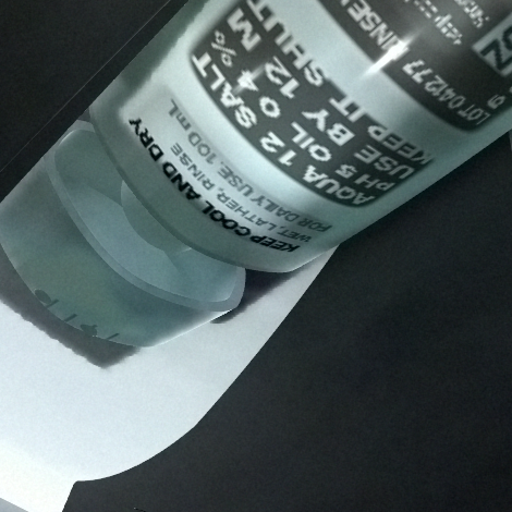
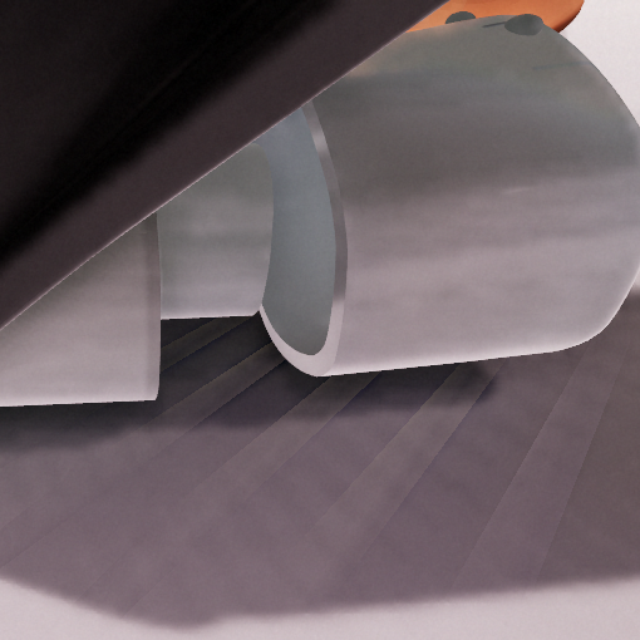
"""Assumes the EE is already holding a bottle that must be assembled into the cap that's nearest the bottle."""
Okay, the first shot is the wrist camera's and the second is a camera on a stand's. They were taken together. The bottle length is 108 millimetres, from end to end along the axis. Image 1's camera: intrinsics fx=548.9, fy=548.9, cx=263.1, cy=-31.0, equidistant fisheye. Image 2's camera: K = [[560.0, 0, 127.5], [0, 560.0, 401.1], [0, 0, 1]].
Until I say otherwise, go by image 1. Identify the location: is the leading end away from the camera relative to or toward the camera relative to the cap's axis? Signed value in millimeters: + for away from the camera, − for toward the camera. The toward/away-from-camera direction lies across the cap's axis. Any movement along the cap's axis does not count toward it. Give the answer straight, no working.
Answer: 2.4

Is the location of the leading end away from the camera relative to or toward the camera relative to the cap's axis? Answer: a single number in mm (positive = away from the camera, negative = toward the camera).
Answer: 2.4

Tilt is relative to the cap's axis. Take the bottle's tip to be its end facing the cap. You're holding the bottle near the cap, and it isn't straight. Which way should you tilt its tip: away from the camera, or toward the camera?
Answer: toward

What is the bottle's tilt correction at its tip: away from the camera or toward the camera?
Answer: The tip needs 6.2° toward the camera.
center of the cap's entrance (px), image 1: (150, 218)
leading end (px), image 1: (163, 206)
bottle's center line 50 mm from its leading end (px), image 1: (377, 35)
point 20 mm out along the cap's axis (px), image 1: (225, 161)
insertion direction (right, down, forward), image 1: [-0.69, 0.67, 0.27]
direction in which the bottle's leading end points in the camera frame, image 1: [-0.65, 0.66, 0.37]
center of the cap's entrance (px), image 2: (272, 210)
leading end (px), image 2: (250, 233)
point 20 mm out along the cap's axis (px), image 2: (88, 233)
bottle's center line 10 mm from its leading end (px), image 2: (161, 236)
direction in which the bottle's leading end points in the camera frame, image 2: [1.00, -0.05, 0.05]
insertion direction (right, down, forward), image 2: [0.99, -0.12, -0.04]
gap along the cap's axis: 2.2 mm
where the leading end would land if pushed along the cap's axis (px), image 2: (270, 230)
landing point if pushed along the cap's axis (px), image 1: (156, 212)

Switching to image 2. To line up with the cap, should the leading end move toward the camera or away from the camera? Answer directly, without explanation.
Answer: toward

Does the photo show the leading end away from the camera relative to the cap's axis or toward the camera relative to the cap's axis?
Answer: away

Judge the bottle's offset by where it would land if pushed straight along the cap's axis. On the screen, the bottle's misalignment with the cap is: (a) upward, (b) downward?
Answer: (b) downward
